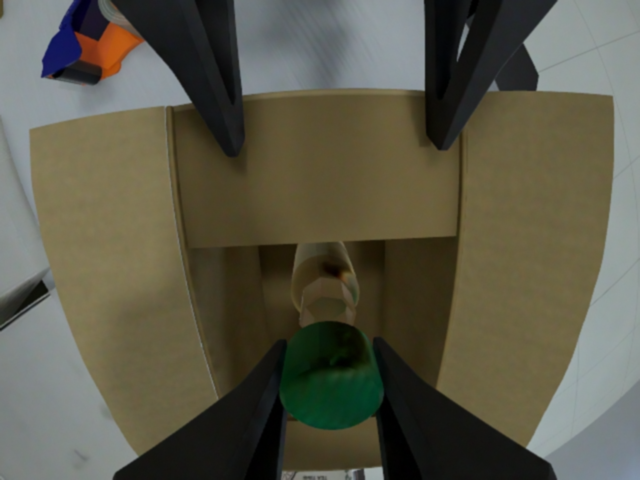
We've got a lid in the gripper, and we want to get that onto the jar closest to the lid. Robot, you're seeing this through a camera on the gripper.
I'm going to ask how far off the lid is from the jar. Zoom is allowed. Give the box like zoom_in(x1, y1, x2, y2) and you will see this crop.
zoom_in(210, 220, 400, 410)
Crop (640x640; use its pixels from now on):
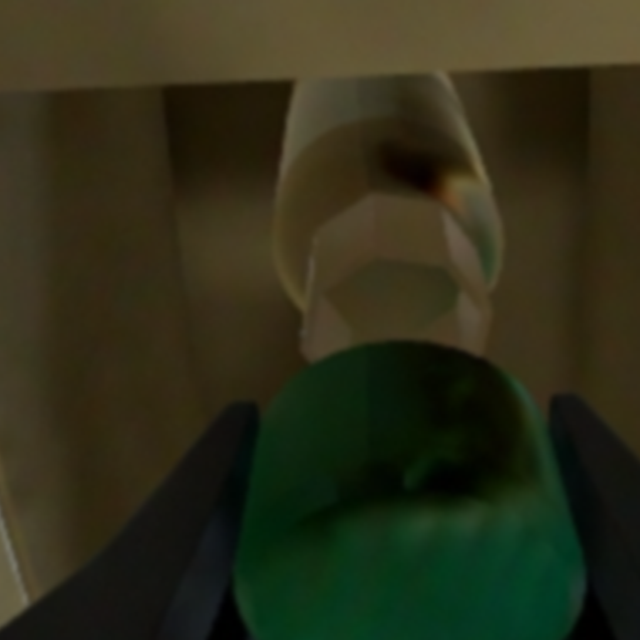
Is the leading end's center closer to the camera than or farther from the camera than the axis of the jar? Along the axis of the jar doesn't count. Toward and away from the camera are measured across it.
closer
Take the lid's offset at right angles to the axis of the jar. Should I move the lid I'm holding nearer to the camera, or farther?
I should move it farther.
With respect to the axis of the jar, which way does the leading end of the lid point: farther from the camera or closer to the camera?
farther
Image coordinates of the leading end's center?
[403, 464]
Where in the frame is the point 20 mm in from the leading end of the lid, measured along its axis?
[406, 587]
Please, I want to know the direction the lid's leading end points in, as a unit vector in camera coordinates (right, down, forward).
[0.02, -0.23, 0.97]
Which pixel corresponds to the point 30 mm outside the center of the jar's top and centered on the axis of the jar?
[405, 470]
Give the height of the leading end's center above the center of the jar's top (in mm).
33 mm
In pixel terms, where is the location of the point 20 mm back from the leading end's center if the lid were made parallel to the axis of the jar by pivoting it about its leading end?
[411, 596]
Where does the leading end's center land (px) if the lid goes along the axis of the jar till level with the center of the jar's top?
[394, 313]
